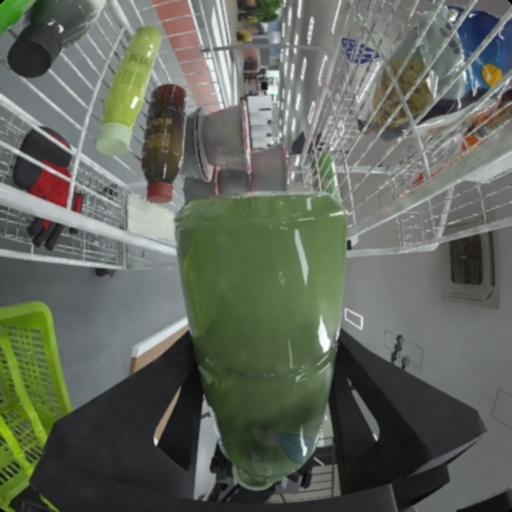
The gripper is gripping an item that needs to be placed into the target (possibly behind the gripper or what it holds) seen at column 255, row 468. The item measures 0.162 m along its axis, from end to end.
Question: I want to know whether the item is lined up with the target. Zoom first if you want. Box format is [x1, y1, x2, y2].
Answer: [200, 360, 340, 500]
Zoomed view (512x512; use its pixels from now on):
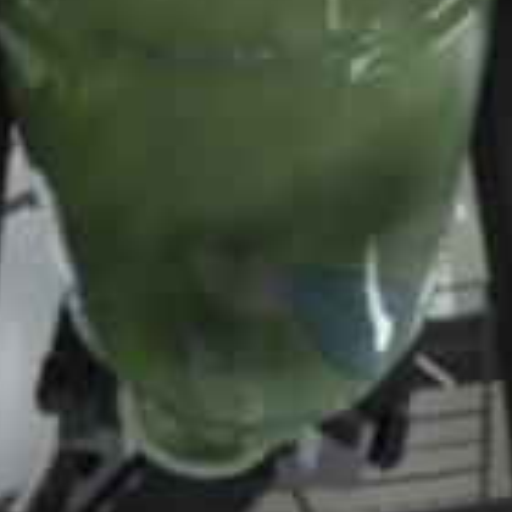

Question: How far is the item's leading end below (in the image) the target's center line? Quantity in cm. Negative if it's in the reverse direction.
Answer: 0.0

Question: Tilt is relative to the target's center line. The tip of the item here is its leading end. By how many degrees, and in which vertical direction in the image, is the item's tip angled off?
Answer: 14° down

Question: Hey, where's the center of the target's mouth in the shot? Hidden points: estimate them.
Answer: x=204, y=396

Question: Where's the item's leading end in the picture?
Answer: x=254, y=390

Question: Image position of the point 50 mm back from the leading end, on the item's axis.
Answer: x=250, y=251

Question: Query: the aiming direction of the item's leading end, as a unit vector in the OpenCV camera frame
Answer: [0.05, 0.96, 0.28]

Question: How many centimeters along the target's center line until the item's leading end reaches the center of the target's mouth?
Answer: Unclear from nearly end-on: probably 0.2 to 2.2 cm. A side view would settle it.

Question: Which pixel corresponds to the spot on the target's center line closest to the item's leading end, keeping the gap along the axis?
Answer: x=202, y=391

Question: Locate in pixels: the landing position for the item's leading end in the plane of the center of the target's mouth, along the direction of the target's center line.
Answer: x=254, y=396

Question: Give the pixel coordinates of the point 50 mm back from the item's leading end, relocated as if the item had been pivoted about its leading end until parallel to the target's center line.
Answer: x=249, y=327
